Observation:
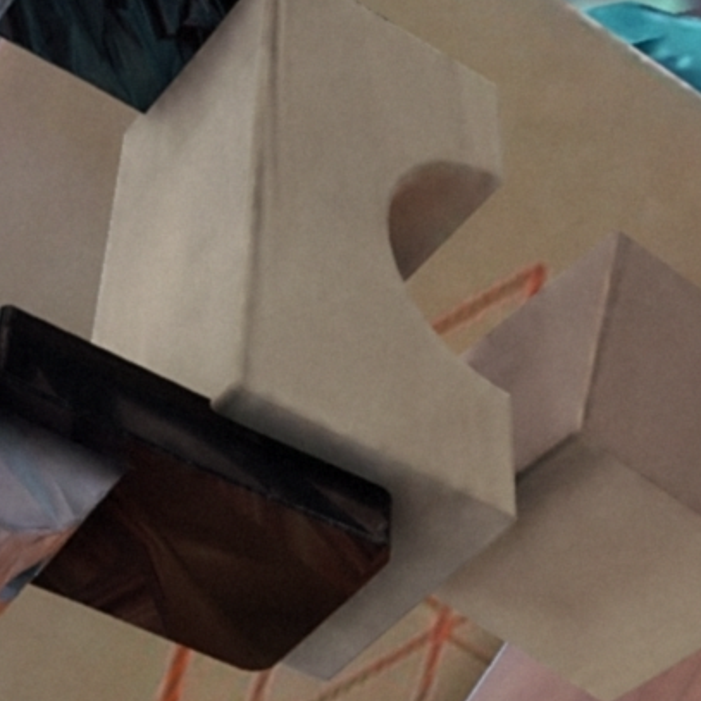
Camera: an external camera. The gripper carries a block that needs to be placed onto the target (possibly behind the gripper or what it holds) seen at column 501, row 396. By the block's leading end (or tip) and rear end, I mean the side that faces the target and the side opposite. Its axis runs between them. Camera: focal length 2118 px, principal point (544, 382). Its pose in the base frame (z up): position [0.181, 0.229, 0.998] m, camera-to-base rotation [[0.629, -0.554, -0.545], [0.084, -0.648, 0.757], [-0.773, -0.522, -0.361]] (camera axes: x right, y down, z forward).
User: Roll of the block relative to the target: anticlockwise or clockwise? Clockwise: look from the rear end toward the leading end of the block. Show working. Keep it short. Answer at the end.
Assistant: Across its leading end, its midline runs from (336, 447) to (509, 281)
Matched to the target, that would run from (337, 435) to (509, 293)
So it's rolled about 7° anticlockwise
Answer: Anticlockwise

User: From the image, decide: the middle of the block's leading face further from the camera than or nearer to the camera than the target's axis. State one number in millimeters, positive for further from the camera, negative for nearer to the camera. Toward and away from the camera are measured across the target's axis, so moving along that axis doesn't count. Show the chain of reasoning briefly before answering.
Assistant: Leading end at (420, 367), target at (501, 396)
Gap along the axis ≈ 7.9 mm
Pushed straight on, it lands at (482, 408)
Its miss has a component of 9.4 px further from the camera
Scale that way ≈ 3.45 px/mm
Offset = 9.4 / 3.45 = 2.7 mm
Answer: 2.7

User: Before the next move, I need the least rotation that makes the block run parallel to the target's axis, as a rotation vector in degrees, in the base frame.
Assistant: [-9, 0, 0]

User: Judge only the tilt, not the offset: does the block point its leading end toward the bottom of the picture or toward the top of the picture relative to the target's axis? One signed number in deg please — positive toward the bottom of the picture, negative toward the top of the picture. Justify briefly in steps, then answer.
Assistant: Leading end at (420, 367)
20 mm back along its center line: (250, 280)
If it were straight, that would be at (255, 258)
The difference has a component of 20.3 px toward the bottom of the picture
At about 10.45 px/mm, that's 20.3 / 10.45 = 1.9 mm
Its rear end leans asin(1.9 / 20) = 5° that way, so its leading end points toward the top of the picture
Answer: -5

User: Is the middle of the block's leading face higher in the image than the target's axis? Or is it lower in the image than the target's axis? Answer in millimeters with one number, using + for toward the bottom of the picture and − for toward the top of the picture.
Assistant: 2.1

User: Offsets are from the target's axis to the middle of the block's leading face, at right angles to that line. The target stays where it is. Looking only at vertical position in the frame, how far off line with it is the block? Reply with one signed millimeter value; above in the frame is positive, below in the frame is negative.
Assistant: -2.1 mm

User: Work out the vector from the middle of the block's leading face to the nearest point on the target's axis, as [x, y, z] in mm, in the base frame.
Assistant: [3.3, -0.9, 0.0]

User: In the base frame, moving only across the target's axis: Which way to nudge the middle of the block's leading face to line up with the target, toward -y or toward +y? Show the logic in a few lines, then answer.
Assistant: Move toward the bottom of the picture ≈ -2.1 mm, along [-0.80, -0.60, 0.00]
Move further from the camera ≈ -2.7 mm, along [-0.60, 0.80, 0.00]
y: -2.1 × -0.6 + -2.7 × 0.8 = -0.9 mm
Answer: -y

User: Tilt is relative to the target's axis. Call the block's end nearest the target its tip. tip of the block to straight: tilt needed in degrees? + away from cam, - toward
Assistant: -7°

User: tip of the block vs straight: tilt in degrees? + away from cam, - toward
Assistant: +7°

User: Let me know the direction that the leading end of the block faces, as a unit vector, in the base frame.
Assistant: [0.01, 0.15, -0.99]
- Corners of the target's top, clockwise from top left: (439, 367), (616, 220), (575, 431), (384, 574)
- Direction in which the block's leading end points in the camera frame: [0.78, 0.41, 0.47]
